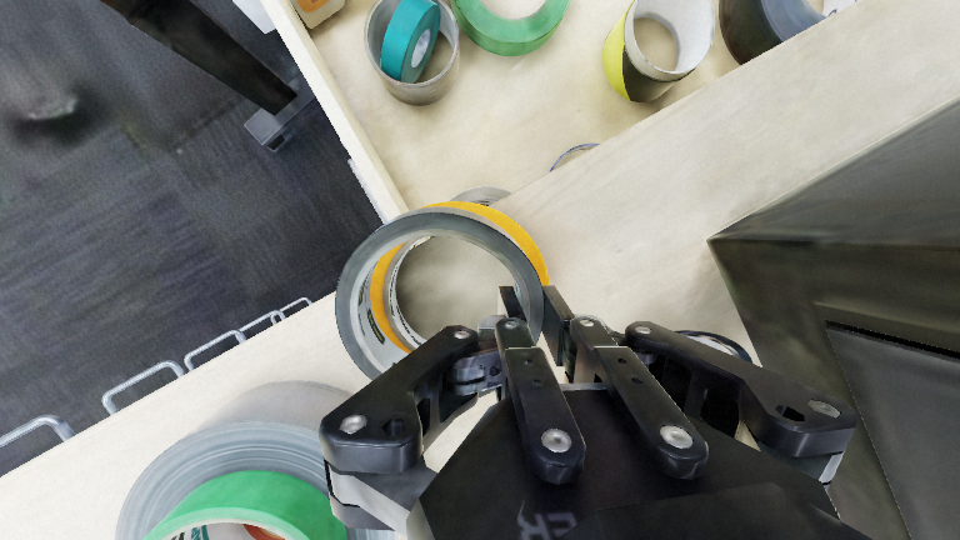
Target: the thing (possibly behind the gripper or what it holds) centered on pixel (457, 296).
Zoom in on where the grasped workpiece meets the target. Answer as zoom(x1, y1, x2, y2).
zoom(290, 120, 670, 500)
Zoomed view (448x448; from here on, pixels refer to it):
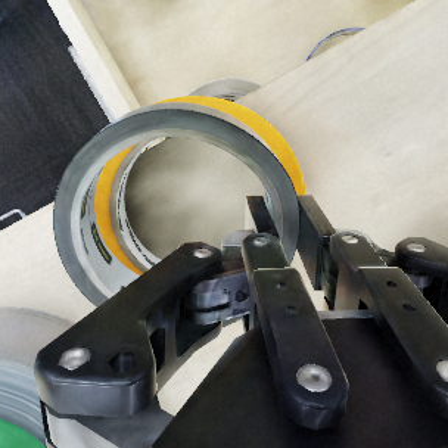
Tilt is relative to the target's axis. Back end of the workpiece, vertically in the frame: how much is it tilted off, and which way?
10°, down
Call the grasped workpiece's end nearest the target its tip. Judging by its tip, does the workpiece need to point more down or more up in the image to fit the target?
down
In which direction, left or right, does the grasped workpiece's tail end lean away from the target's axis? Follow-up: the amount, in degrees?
left, 1°
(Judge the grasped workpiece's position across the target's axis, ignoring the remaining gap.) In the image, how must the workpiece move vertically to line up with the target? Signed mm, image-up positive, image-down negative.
-2 mm
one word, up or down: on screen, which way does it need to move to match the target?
down
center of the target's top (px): x=197, y=208
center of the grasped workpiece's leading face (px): x=181, y=209
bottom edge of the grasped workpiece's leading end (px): x=183, y=302
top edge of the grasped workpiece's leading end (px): x=178, y=100
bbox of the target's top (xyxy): [82, 95, 306, 314]
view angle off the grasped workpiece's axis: 22°
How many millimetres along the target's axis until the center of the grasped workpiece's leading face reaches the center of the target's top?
Can't tell exactly from nearly end-on: probably 2 to 22 mm. A side view would settle it.
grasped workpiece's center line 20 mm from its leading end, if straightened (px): x=179, y=219
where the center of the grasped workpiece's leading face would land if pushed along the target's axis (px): x=181, y=203
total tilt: 10°
